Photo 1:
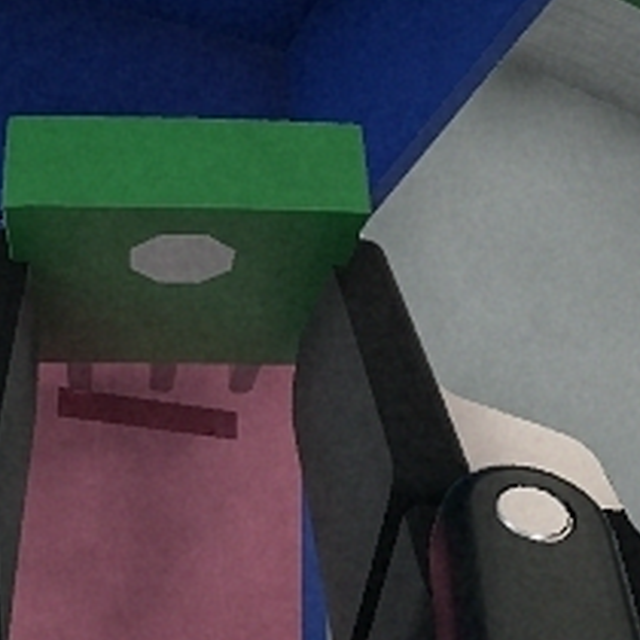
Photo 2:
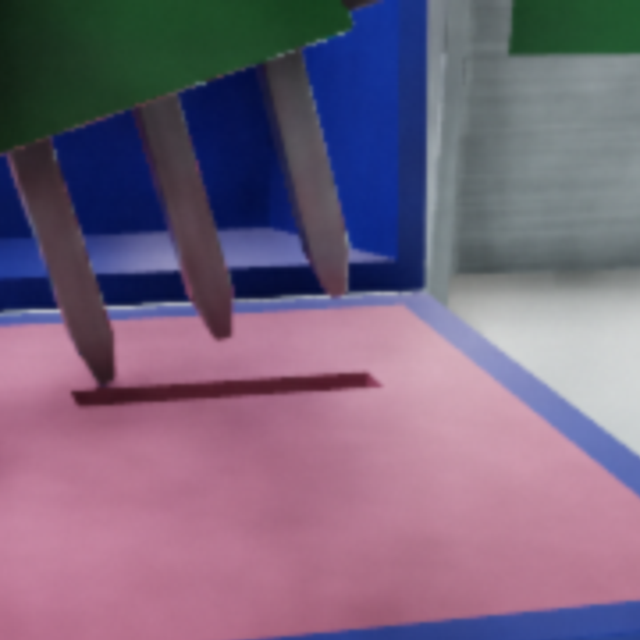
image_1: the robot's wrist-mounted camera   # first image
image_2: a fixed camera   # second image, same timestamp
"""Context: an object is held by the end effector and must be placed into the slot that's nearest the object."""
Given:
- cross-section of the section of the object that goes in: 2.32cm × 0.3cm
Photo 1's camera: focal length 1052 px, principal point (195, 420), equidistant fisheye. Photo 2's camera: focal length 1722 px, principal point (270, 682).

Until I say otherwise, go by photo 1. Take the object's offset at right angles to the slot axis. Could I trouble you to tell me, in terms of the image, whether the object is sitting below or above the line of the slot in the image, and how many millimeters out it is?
Above, 2 mm

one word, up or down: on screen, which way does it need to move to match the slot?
down

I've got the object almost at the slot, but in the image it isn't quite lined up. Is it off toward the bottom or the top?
top

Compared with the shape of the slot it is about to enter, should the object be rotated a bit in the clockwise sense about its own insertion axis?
Yes

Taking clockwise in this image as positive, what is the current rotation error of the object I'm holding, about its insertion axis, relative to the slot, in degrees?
-2°

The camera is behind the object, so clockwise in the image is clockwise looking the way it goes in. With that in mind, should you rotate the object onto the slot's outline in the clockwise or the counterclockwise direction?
Rotate it in the clockwise direction.

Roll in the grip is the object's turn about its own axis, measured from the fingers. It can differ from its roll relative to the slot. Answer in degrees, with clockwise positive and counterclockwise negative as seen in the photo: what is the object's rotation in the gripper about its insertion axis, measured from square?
-2°

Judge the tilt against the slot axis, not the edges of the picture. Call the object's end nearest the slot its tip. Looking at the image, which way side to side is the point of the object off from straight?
Right

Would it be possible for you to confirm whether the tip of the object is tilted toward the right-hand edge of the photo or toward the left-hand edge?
It is tilted toward the right-hand edge.

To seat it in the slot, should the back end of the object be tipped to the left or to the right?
right
